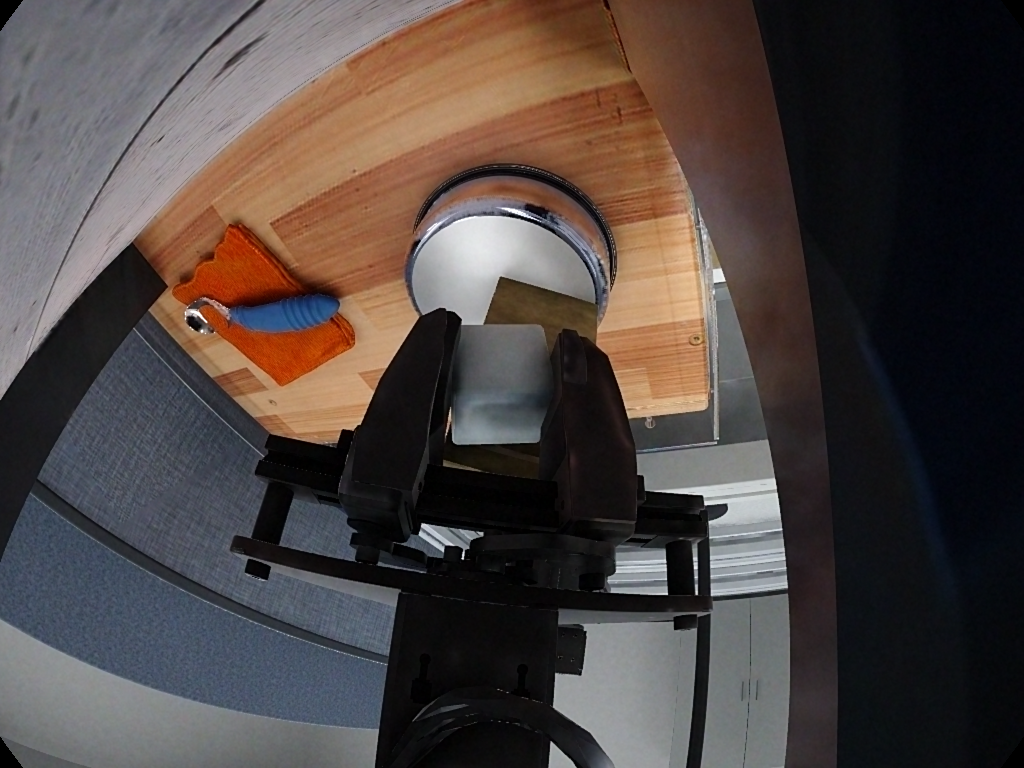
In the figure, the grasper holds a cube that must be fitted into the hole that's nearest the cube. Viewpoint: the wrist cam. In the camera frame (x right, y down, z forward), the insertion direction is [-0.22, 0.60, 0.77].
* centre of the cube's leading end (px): [492, 410]
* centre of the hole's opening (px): [524, 414]
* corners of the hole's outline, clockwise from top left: [489, 369], [572, 393], [563, 464], [469, 438]
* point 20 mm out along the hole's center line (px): [542, 373]
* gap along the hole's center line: 2.2 mm
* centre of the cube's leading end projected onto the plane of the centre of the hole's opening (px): [491, 414]
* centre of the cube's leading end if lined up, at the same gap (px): [526, 410]
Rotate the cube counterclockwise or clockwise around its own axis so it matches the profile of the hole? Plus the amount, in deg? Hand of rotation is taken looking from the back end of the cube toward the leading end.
17° clockwise
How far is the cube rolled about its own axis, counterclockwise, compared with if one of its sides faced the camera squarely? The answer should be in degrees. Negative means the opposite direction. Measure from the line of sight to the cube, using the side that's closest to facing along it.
13
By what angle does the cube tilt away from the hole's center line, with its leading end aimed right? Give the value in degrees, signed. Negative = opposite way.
5
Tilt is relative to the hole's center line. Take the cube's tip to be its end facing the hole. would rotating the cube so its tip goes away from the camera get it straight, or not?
no
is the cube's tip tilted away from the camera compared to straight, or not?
yes
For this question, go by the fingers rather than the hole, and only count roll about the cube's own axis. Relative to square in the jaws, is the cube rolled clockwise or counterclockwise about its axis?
counterclockwise
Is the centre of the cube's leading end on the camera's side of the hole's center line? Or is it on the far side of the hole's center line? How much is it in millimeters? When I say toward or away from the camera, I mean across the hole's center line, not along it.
4.6 mm to the camera's side
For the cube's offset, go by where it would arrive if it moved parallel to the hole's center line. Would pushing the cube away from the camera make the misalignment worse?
No
